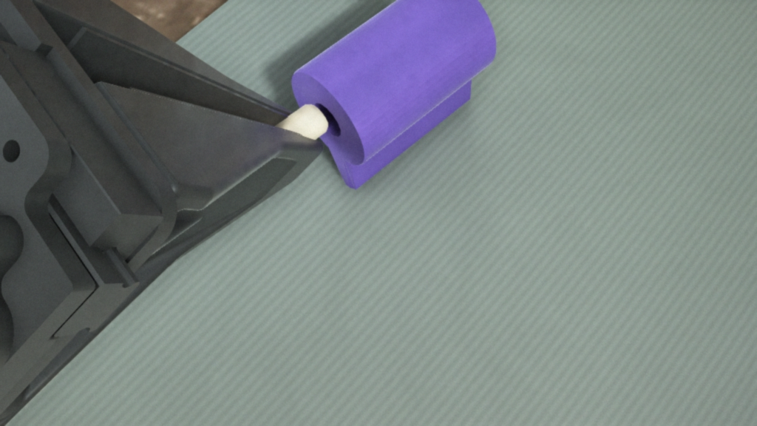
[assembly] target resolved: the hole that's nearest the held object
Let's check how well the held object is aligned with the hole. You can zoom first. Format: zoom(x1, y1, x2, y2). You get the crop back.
zoom(270, 60, 370, 160)
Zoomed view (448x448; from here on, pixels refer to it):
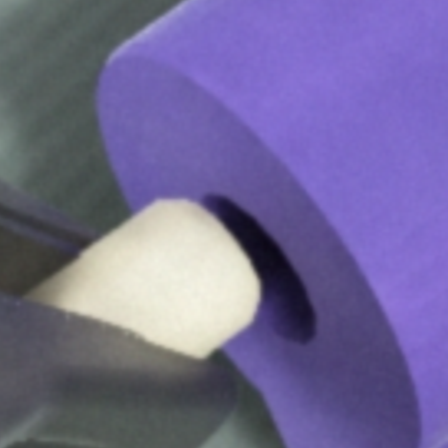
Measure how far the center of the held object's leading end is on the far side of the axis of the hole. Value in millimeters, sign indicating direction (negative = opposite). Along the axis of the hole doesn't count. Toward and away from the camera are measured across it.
0
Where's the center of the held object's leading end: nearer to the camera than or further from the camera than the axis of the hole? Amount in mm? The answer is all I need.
0 mm
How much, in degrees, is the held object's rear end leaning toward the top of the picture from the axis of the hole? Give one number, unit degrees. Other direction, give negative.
1
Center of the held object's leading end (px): [226, 248]
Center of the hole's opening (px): [256, 269]
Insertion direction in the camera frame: [0.74, -0.60, 0.31]
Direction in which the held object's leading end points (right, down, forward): [0.75, -0.59, 0.30]
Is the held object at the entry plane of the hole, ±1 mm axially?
Yes
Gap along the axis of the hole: 1 mm
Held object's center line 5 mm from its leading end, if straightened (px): [153, 301]
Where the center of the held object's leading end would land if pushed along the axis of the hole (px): [234, 241]
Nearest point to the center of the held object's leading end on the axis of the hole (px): [247, 275]
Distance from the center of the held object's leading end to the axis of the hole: 2 mm
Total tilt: 1 degree
